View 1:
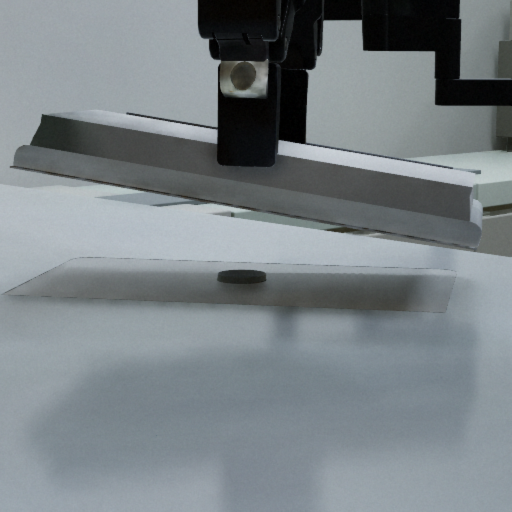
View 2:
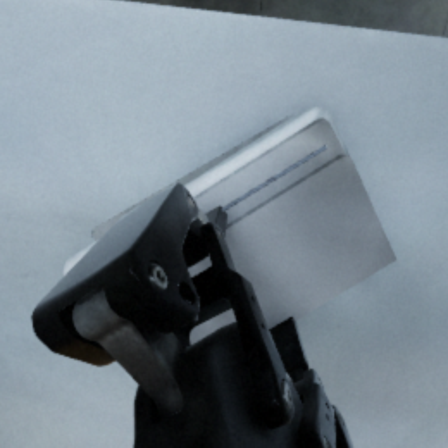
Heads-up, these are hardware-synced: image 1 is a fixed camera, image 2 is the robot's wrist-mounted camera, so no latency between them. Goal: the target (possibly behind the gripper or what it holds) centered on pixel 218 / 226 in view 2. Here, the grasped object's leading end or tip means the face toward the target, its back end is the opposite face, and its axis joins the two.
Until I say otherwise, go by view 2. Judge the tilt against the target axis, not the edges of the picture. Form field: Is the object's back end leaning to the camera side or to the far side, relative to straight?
The back end leans 6° to the camera side.
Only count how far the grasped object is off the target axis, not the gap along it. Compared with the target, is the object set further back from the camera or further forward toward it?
Further forward
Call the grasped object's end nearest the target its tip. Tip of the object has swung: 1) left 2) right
1
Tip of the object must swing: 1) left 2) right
2
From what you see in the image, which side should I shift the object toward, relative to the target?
The left
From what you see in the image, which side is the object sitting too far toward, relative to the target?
The right
